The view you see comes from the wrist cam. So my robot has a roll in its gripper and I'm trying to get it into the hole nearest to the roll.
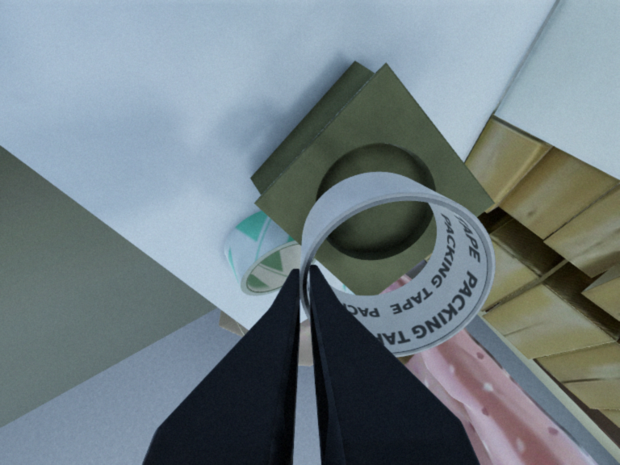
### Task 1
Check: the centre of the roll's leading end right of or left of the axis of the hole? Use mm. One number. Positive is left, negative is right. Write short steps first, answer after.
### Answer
Leading end at (371, 242), hole at (375, 206)
Gap along the axis ≈ 33.6 mm
Pushed straight in, it lands at (360, 224)
Its miss has a component of 12.9 px left
Scale that way ≈ 1.41 px/mm
Offset = 12.9 / 1.41 = 9.1 mm
Answer: 9.1

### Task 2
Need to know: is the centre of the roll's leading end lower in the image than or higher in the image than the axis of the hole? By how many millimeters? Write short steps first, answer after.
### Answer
Leading end at (371, 242), hole at (375, 206)
Gap along the axis ≈ 33.6 mm
Pushed straight in, it lands at (360, 224)
Its miss has a component of 18.0 px down in the image
Scale that way ≈ 1.36 px/mm
Offset = 18.0 / 1.36 = 13.2 mm
Answer: Lower, 13.2 mm

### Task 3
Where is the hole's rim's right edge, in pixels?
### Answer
(435, 206)

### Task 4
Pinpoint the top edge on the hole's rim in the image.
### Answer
(381, 142)

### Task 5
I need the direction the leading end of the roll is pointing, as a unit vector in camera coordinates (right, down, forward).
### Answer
[0.00, -0.38, 0.92]

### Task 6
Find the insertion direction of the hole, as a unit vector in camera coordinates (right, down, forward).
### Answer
[0.00, -0.35, 0.94]

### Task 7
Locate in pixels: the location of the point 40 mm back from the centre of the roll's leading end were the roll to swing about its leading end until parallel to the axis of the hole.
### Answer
(391, 276)

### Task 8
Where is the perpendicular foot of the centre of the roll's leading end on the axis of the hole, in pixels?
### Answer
(389, 221)
